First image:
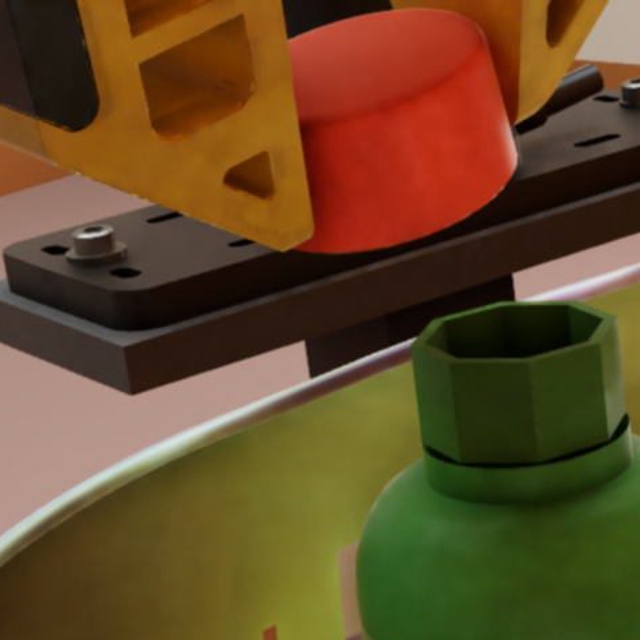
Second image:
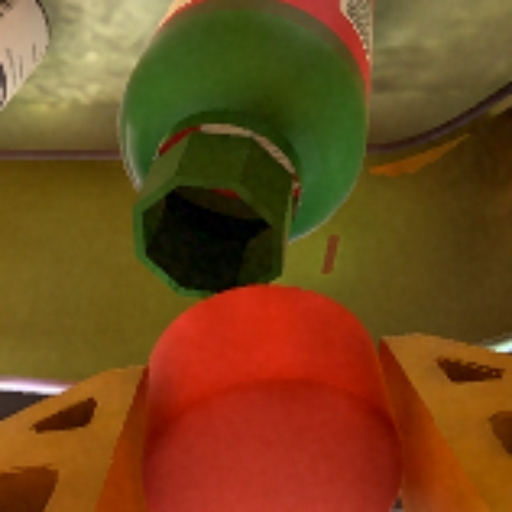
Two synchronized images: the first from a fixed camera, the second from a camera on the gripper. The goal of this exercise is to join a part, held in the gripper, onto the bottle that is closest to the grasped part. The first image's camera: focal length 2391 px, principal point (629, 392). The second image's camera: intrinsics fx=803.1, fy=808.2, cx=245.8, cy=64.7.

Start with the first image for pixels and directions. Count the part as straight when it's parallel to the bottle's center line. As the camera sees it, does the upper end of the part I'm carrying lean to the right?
No

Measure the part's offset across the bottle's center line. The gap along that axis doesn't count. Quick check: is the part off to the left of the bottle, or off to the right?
It's off to the left.

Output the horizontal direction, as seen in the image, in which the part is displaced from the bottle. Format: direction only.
left

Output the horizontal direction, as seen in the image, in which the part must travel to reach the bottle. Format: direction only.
right

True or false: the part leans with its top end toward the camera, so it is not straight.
True

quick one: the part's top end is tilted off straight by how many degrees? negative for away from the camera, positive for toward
+10.6°
